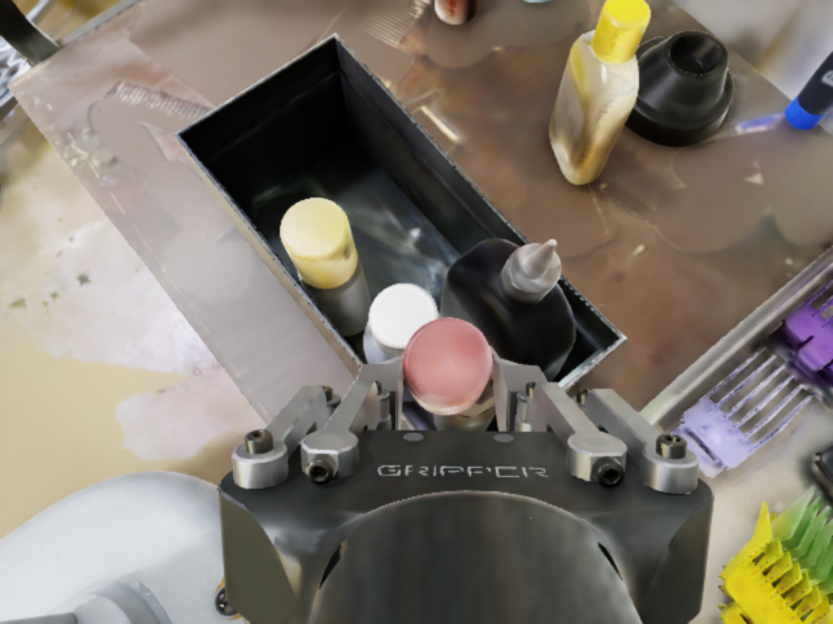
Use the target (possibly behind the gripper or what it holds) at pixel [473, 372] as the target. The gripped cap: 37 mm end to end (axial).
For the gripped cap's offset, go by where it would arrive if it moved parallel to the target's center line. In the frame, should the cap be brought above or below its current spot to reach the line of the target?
Above
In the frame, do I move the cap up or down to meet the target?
up
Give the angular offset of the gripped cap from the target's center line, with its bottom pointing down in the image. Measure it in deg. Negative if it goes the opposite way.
-5
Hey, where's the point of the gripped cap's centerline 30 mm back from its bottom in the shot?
(449, 363)
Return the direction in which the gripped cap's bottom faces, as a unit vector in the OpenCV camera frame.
[0.02, 0.23, 0.97]
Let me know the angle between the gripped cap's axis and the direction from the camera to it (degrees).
8°
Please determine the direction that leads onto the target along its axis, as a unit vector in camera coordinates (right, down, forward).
[0.02, 0.32, 0.95]
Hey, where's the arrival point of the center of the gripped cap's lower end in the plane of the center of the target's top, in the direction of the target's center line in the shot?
(446, 378)
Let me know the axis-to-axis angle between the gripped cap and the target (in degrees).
5°
